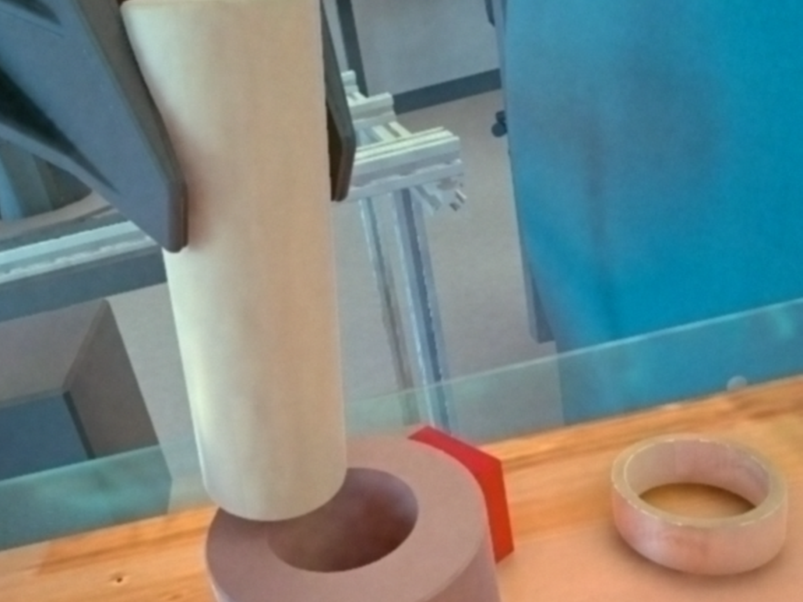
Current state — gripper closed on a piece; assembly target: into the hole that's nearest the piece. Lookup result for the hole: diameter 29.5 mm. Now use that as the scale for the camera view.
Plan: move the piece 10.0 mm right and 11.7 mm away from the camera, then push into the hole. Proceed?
Not yet. That move goes the wrong way. Tilt the piece's top 8° left and 6° away from the camera, pivoting on its lower end. Shift the piece 10.0 mm right and 11.7 mm towards the camera. Then guide it straight in.
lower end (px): (275, 472)
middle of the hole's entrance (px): (340, 515)
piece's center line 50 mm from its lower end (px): (247, 241)
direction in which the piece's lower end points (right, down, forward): [0.10, 0.88, 0.47]
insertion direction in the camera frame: [0.24, 0.89, 0.39]
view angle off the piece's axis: 50°
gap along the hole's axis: 5.3 mm
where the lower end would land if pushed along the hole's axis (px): (281, 493)
